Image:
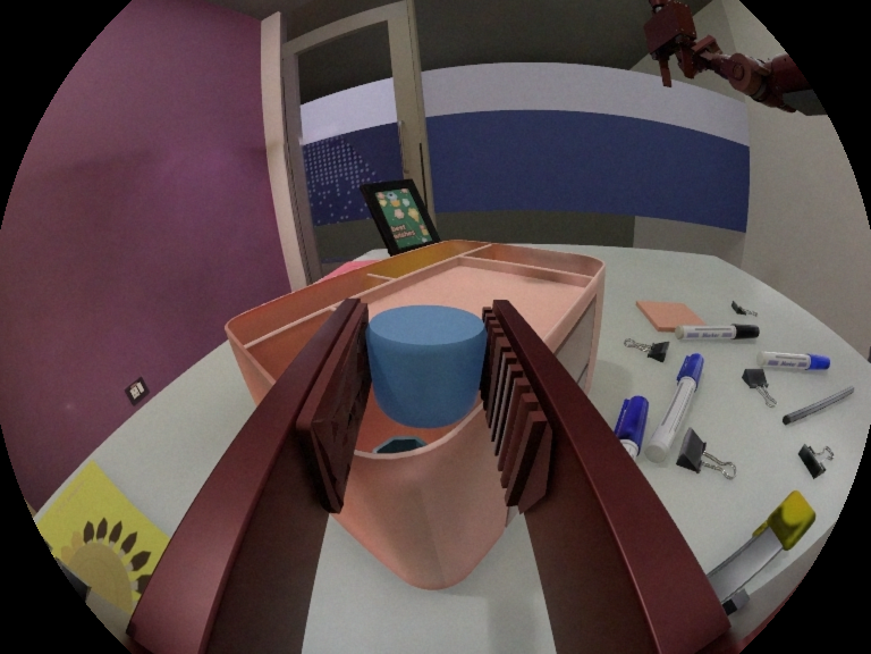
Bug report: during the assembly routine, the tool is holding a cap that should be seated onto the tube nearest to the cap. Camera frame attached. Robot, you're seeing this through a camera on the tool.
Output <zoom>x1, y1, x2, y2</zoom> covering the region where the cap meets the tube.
<zoom>270, 260, 570, 560</zoom>
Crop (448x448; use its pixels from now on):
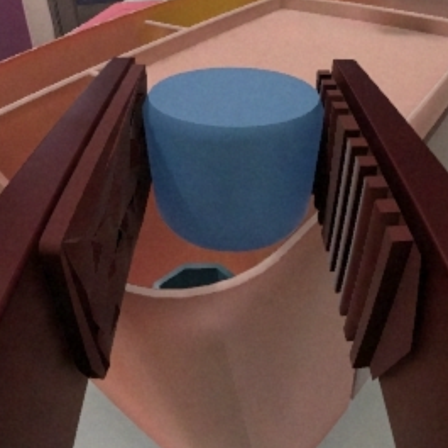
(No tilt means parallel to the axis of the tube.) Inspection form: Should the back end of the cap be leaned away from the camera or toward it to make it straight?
The back end should be leaned 3.9° toward the camera.
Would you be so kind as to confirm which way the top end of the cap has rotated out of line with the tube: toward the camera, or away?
Away
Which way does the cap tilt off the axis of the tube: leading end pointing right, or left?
left
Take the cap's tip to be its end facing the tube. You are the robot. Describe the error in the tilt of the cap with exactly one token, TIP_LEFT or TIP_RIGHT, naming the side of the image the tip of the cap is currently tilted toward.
TIP_LEFT
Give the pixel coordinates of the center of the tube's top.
[196, 297]
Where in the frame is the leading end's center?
[232, 207]
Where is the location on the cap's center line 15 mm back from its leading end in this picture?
[233, 127]
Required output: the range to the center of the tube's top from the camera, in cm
9.5 cm
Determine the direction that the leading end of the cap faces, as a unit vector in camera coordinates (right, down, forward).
[-0.02, 0.93, 0.35]
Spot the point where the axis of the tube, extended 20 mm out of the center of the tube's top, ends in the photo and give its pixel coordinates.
[178, 224]
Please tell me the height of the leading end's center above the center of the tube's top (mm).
22.3
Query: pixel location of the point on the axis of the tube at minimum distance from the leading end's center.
[176, 214]
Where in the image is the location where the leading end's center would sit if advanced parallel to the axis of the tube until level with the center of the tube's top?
[244, 291]
